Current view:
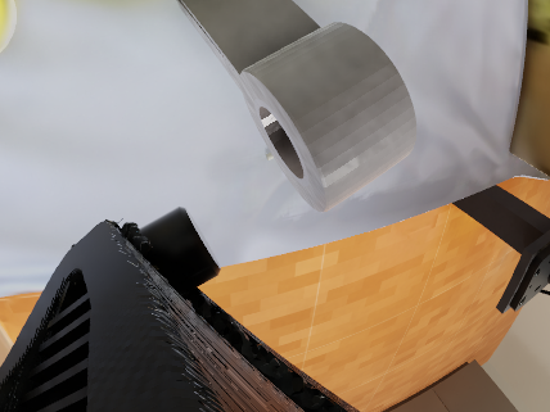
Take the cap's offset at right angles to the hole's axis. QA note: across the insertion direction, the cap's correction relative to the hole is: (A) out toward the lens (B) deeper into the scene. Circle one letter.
B
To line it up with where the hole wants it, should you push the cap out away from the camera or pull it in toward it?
Push out
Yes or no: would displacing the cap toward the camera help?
No
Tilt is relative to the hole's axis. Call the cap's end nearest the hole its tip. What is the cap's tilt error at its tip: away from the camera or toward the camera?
The tip is off by 4° away from the camera.
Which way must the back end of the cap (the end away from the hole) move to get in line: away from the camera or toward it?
Away from the camera
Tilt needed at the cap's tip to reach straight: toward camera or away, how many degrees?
Toward, 4°
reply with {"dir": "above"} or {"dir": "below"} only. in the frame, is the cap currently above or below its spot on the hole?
{"dir": "below"}
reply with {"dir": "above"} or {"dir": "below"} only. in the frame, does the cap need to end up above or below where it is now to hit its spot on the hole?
{"dir": "above"}
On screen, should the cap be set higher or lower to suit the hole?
higher
